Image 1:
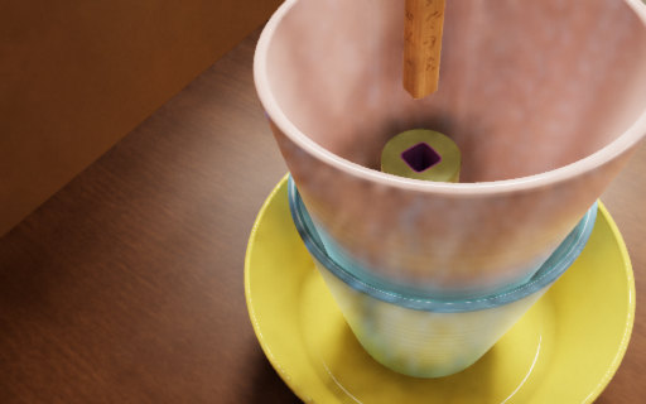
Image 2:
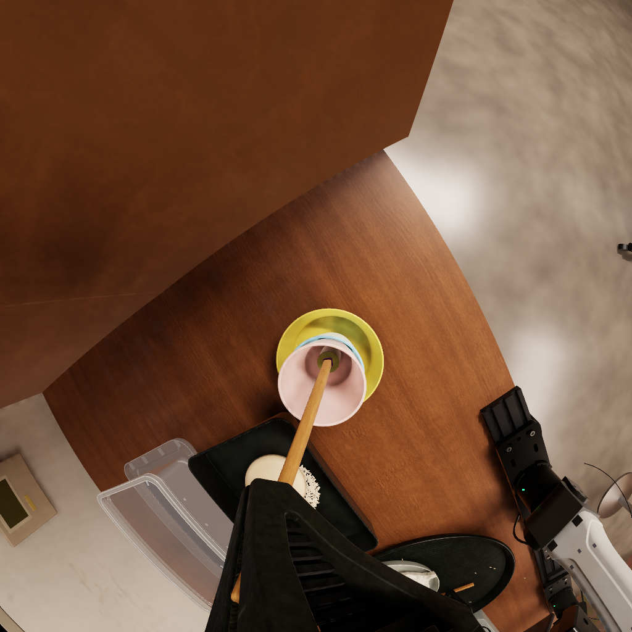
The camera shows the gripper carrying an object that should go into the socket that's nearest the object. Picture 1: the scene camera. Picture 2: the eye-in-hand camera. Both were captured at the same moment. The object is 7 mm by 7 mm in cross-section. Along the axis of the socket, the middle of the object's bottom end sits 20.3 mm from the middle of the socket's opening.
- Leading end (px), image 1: (419, 89)
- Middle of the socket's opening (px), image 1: (420, 157)
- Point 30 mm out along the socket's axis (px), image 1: (426, 70)
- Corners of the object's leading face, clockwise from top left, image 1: (400, 86), (423, 76), (439, 91), (415, 102)
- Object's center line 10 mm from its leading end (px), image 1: (421, 56)
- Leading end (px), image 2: (327, 363)
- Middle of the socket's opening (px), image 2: (328, 362)
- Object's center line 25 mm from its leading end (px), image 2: (325, 370)
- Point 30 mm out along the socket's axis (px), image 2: (325, 370)
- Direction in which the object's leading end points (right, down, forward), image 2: [0.12, -0.11, 0.99]
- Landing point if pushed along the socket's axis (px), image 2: (329, 357)
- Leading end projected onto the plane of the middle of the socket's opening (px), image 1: (416, 144)
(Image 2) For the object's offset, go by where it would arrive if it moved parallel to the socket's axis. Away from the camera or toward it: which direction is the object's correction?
Away from the camera.
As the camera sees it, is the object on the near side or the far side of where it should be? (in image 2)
the near side
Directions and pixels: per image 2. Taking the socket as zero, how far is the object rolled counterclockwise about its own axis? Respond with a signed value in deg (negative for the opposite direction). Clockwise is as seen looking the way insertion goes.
-5.1
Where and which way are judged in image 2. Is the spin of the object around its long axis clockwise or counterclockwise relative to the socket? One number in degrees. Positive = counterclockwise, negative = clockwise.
-5.1
